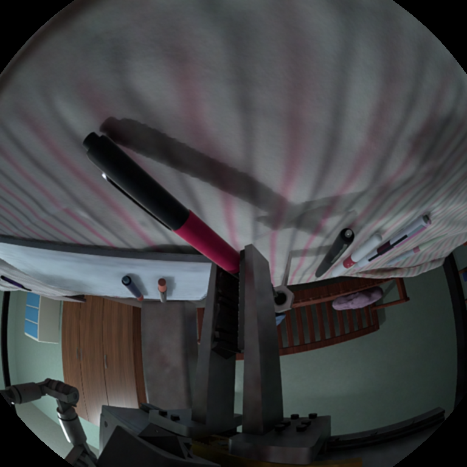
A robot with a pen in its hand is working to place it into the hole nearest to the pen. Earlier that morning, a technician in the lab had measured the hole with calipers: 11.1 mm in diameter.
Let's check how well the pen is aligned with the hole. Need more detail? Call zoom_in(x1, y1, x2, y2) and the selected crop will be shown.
zoom_in(240, 230, 340, 330)
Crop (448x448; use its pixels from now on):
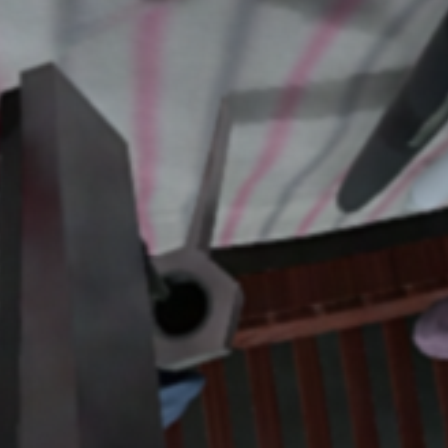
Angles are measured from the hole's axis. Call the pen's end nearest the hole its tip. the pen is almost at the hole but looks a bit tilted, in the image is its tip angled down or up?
its tip is angled down.
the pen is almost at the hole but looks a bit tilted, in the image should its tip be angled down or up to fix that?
its tip should be angled up.
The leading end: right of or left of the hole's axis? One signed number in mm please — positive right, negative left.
0.0
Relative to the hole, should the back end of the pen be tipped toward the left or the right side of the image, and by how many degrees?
Toward the right side, 14.7 degrees
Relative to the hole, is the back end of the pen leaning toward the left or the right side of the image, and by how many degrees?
Toward the left side, 14.7 degrees
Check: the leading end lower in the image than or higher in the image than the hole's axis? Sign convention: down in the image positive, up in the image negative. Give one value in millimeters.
-0.3
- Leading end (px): (163,294)
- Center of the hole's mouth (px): (176,305)
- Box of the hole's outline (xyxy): [145, 274, 207, 336]
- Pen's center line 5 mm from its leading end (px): (150,284)
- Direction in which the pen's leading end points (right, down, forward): [0.56, 0.54, 0.63]
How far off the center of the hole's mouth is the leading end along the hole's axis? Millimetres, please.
Unclear from nearly end-on: probably 13 to 30 mm. A side view would settle it.
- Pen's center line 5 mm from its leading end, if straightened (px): (159,291)
